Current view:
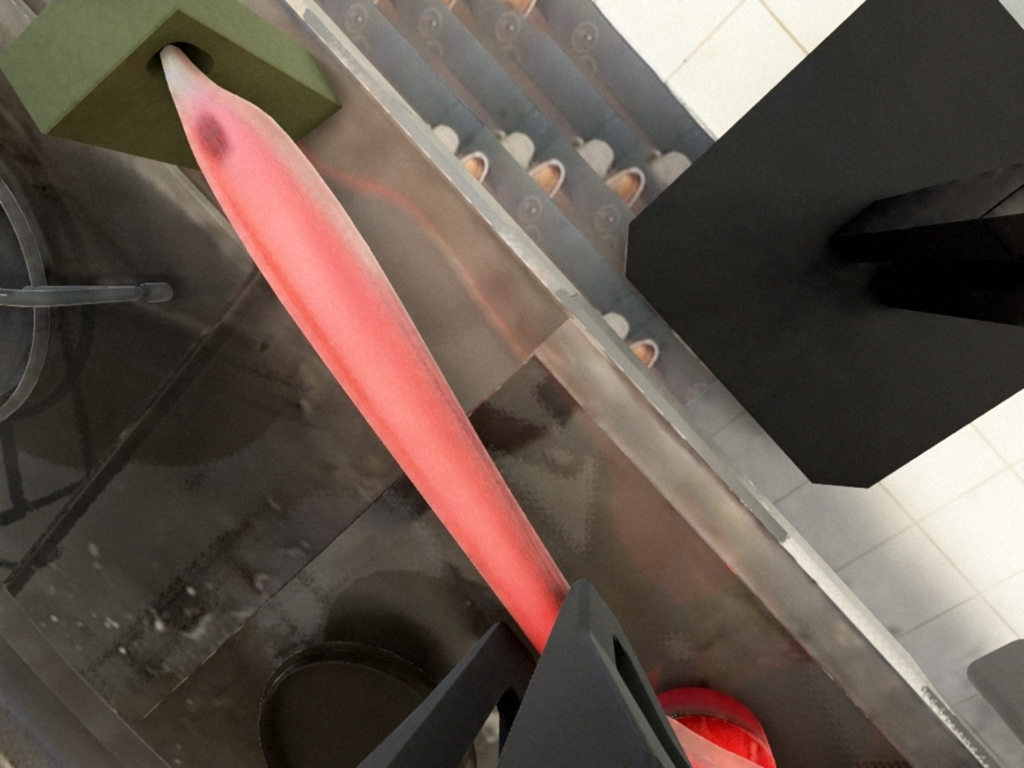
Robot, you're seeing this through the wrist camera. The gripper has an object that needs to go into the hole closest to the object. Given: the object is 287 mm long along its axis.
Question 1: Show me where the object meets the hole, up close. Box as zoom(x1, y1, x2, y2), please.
zoom(50, 0, 300, 250)
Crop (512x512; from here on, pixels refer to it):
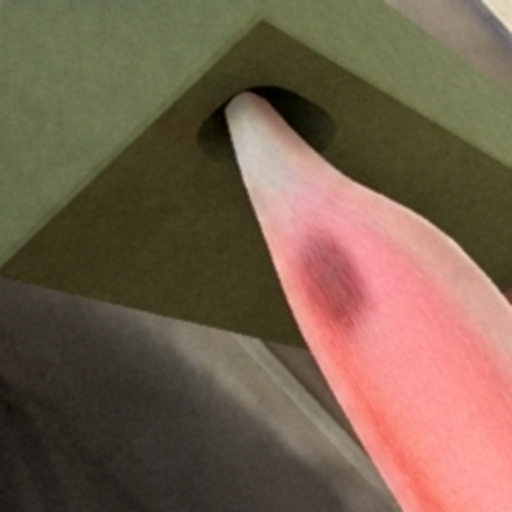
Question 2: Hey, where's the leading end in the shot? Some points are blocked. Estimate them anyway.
(246, 109)
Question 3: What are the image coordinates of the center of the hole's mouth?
(269, 134)
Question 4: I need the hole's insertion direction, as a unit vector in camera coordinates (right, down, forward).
[-0.49, -0.87, -0.10]
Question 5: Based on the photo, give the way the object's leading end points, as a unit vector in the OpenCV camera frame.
[-0.55, -0.83, -0.06]
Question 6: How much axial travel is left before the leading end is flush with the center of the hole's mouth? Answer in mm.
1.2 mm
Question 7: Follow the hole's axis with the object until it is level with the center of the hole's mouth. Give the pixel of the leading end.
(241, 99)
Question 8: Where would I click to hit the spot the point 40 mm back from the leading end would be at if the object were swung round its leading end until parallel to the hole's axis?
(440, 434)
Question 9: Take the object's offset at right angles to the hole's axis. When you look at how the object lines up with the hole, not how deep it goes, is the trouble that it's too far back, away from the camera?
No
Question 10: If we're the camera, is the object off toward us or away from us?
toward us
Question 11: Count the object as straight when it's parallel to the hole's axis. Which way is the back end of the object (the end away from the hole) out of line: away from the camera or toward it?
Toward it
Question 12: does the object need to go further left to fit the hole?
no
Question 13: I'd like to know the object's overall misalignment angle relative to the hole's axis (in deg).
4 deg
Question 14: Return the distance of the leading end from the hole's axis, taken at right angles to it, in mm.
6.6 mm
